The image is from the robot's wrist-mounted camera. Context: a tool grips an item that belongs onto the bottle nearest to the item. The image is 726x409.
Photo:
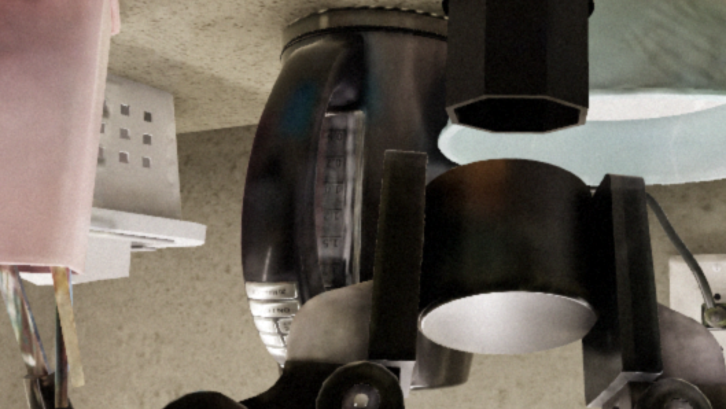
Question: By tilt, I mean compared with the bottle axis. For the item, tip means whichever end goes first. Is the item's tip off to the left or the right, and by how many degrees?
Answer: The left, 2°

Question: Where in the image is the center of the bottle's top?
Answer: (517, 116)

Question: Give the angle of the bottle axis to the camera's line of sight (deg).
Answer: 74°

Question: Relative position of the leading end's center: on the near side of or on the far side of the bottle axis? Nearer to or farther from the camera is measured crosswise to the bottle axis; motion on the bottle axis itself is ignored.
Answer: far side

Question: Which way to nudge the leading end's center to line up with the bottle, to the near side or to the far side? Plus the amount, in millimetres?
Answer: near side, 5.7 mm

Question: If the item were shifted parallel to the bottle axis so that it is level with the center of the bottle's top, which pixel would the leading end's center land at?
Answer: (507, 124)

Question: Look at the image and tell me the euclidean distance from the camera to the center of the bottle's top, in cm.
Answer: 14.2 cm

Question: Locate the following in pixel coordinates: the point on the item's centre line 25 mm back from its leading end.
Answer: (507, 327)

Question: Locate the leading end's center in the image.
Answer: (505, 204)

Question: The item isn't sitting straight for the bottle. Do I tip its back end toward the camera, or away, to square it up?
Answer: Away

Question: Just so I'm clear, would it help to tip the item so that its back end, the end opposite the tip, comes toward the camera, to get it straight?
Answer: No

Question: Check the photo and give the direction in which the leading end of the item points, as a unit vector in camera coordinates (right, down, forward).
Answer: [-0.02, -0.85, 0.52]

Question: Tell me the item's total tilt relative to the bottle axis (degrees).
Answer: 21°
